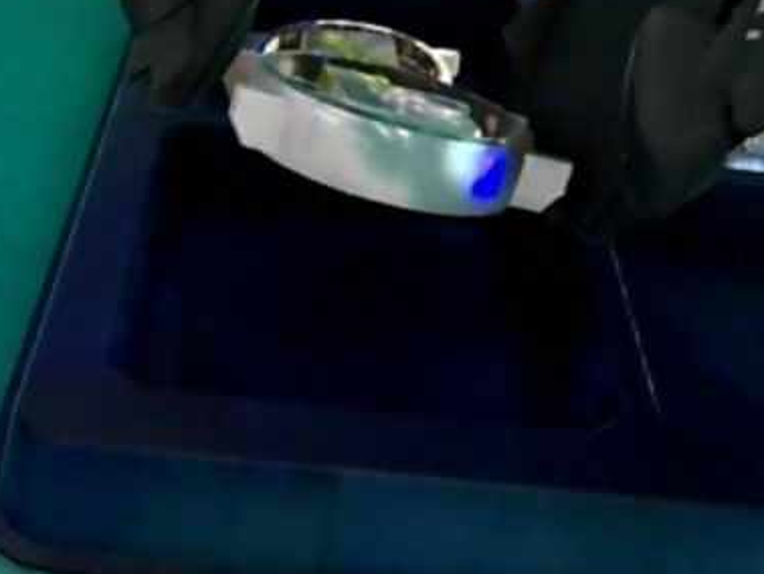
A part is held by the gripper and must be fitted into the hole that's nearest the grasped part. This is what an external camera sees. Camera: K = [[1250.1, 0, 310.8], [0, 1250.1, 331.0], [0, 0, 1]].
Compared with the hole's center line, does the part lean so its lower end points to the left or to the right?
Left
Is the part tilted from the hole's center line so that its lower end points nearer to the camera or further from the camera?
Nearer
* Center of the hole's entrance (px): [365, 255]
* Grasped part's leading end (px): [376, 167]
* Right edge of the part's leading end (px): [511, 205]
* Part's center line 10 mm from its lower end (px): [398, 92]
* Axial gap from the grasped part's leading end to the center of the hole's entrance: 14.7 mm
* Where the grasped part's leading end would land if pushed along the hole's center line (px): [361, 260]
